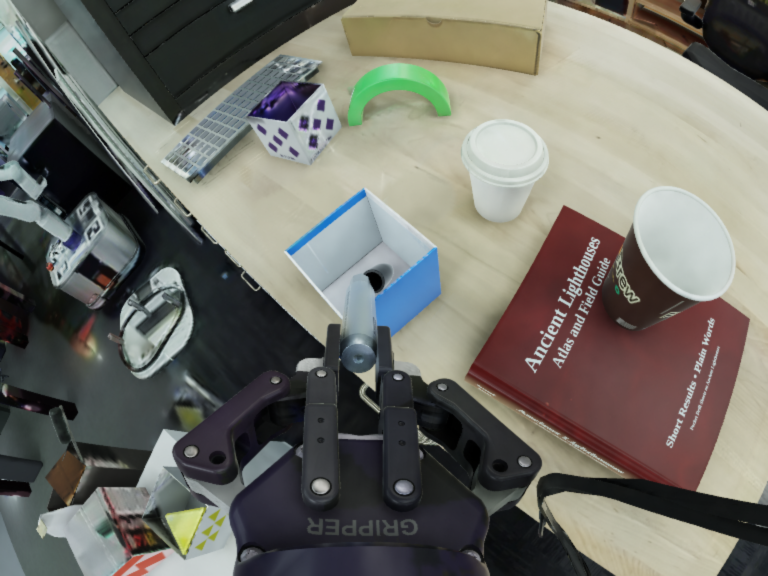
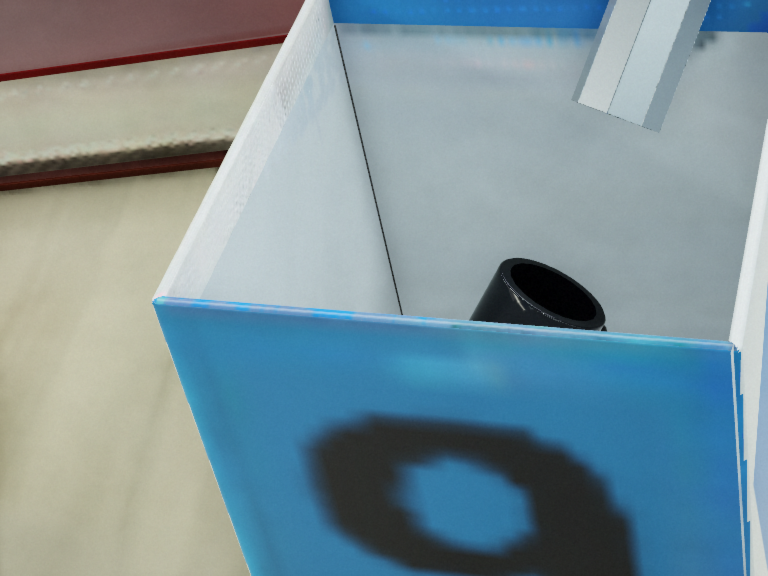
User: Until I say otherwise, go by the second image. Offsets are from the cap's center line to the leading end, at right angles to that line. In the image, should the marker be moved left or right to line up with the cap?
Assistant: Right
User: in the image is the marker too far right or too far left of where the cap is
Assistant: too far left
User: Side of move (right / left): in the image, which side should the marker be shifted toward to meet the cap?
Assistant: Right
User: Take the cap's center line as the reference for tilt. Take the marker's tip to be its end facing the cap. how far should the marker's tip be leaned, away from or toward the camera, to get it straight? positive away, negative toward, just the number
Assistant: +17°
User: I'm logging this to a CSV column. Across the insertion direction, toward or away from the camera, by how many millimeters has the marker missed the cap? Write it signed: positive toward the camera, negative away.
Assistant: 4.4
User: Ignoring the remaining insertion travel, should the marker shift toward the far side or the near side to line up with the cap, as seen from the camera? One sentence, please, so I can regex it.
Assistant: It should shift toward the far side.
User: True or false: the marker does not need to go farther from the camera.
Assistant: False
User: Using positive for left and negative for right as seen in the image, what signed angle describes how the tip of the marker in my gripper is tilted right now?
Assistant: -9°
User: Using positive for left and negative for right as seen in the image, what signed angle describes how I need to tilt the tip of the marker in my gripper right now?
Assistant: 9°
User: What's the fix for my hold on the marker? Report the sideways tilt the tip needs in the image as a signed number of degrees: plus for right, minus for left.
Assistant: -9°
